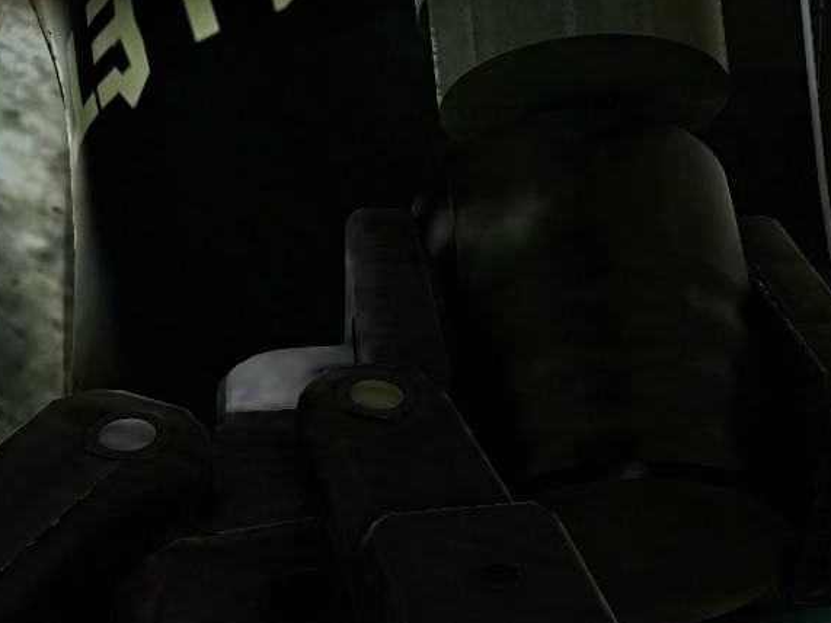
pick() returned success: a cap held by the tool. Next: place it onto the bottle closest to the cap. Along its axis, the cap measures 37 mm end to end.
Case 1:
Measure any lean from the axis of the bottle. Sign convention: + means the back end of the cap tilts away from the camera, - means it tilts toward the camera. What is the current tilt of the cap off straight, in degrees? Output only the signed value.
-14
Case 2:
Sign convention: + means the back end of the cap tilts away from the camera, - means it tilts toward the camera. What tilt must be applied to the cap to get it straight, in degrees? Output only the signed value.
+14
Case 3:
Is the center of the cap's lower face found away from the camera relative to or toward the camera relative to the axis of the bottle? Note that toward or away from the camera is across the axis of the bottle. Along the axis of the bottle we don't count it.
Away
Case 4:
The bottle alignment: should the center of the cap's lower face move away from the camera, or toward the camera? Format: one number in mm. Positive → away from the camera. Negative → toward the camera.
-8.1
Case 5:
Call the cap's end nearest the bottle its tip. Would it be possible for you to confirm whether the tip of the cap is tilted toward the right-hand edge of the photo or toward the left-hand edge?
It is tilted toward the left-hand edge.
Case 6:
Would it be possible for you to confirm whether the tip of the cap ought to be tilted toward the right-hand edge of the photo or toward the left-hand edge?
It ought to be tilted toward the right-hand edge.
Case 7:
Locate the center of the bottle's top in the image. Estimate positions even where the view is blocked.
(583, 105)
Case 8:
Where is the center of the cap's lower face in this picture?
(567, 213)
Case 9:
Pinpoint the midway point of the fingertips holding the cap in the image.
(555, 297)
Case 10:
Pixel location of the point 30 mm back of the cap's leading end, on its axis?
(606, 485)
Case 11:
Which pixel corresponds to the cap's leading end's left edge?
(412, 231)
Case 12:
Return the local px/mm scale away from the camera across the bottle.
4.7
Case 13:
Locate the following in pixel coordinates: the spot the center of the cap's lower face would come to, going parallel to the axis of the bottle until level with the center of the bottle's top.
(561, 144)
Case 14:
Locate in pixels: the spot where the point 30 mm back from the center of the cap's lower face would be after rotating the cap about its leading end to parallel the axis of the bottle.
(598, 516)
